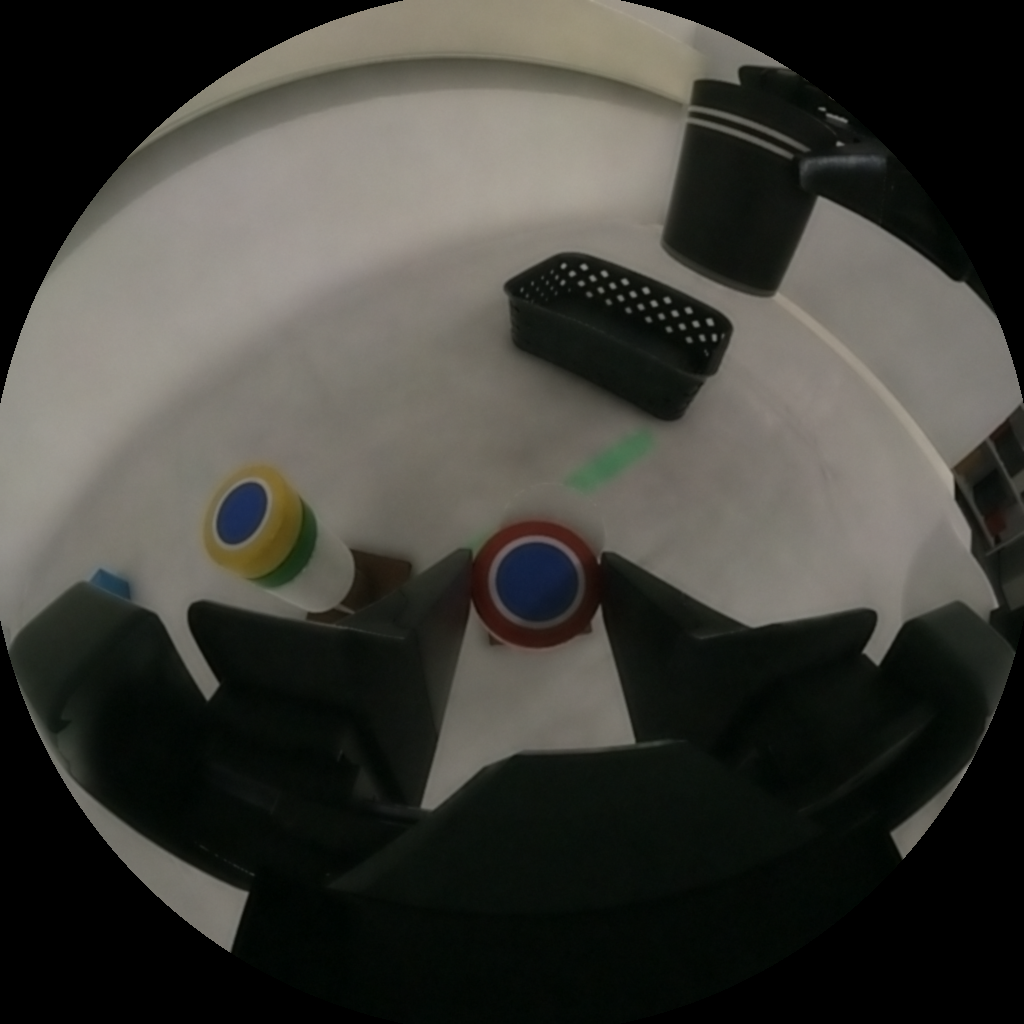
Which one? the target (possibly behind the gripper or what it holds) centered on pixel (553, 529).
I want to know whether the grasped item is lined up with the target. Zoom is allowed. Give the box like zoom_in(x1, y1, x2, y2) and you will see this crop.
zoom_in(330, 340, 700, 710)
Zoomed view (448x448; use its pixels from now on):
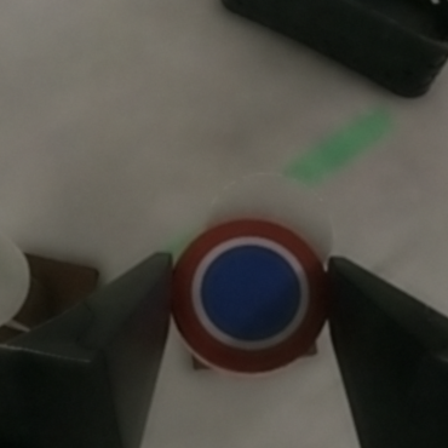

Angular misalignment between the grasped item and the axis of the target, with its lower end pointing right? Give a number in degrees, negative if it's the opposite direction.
0
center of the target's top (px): (270, 228)

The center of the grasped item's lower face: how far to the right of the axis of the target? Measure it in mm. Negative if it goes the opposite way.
-0.4

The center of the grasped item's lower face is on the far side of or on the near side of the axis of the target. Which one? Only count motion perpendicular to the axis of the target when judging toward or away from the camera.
near side

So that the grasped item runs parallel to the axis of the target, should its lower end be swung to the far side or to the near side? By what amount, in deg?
0°
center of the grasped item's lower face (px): (246, 304)
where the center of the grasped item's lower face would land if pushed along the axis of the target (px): (246, 305)
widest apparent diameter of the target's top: 133 px
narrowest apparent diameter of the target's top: 120 px
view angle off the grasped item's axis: 15°
